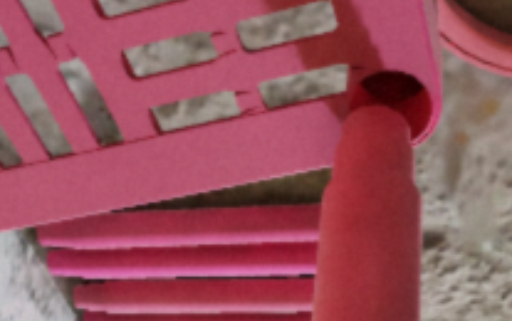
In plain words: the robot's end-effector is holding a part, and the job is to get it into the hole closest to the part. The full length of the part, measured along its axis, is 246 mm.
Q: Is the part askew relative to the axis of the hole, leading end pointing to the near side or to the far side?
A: Near side
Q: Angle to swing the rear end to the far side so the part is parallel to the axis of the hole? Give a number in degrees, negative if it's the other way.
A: -9
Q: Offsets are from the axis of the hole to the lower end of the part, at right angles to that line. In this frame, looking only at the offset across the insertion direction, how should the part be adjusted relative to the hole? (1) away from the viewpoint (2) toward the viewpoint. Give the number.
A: 2
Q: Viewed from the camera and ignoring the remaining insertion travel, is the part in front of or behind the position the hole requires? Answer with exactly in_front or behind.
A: behind
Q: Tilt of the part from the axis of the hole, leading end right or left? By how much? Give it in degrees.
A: Left, 1°
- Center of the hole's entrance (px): [390, 109]
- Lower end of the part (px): [375, 134]
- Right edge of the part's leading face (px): [410, 136]
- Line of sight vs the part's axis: 41°
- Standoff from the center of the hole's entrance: 3.8 mm
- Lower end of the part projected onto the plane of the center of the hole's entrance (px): [376, 125]
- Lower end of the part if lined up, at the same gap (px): [390, 117]
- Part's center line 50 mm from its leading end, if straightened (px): [366, 261]
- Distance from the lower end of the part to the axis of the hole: 6.0 mm
